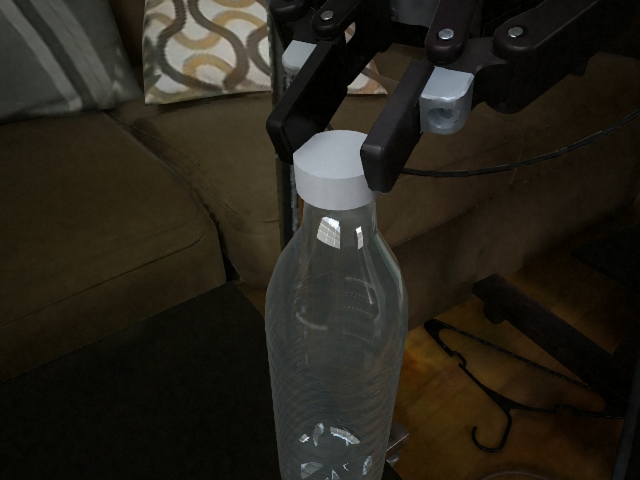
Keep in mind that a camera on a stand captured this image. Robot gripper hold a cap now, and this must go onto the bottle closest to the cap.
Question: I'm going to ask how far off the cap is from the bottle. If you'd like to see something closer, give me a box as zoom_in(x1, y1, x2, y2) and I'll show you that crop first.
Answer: zoom_in(270, 120, 390, 240)
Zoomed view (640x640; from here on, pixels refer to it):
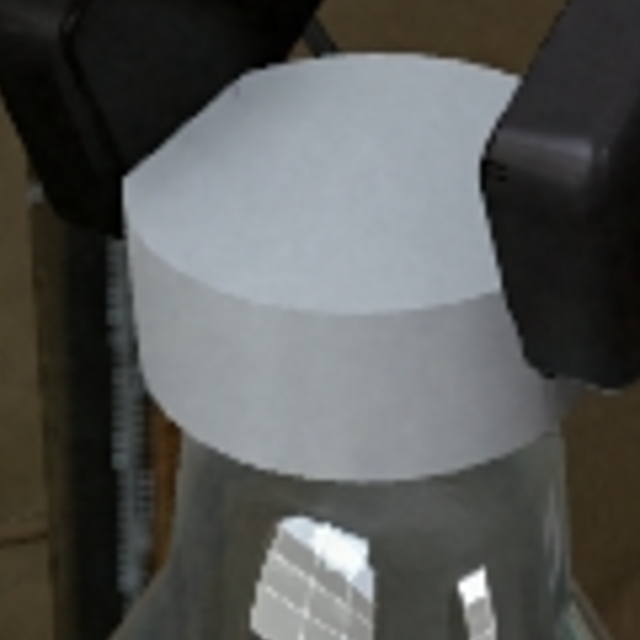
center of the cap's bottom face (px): (370,337)
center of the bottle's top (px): (373,432)
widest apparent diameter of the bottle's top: 385 px
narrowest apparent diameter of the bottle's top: 198 px
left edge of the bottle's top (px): (180,425)
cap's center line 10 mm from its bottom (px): (367,202)
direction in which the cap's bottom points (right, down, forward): [0.05, 0.74, 0.67]
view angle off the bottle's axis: 59°
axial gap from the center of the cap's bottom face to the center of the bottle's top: 7 mm
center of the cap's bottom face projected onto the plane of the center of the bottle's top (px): (366,433)
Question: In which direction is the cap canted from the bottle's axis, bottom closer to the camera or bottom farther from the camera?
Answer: farther
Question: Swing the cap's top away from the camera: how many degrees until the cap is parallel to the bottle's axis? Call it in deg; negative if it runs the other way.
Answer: 7
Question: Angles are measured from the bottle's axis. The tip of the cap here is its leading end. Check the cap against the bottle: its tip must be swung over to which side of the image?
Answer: Left
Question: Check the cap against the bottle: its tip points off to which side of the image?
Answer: Right
